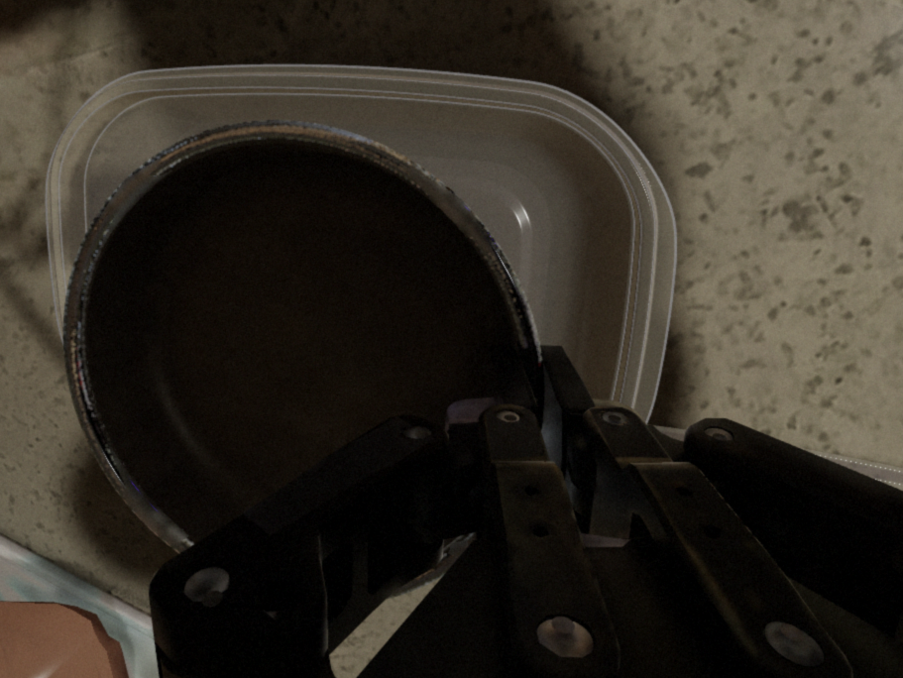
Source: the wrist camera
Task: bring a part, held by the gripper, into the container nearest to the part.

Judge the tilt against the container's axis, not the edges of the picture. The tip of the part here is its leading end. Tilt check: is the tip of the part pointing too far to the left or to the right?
left

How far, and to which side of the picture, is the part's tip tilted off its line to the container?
3° to the left

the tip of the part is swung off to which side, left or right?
left

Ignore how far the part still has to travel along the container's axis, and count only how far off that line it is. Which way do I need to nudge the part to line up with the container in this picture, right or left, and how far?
Left, 19.4 mm

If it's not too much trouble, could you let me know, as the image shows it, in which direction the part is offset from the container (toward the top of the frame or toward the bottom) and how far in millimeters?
Toward the bottom of the frame, 5.7 mm
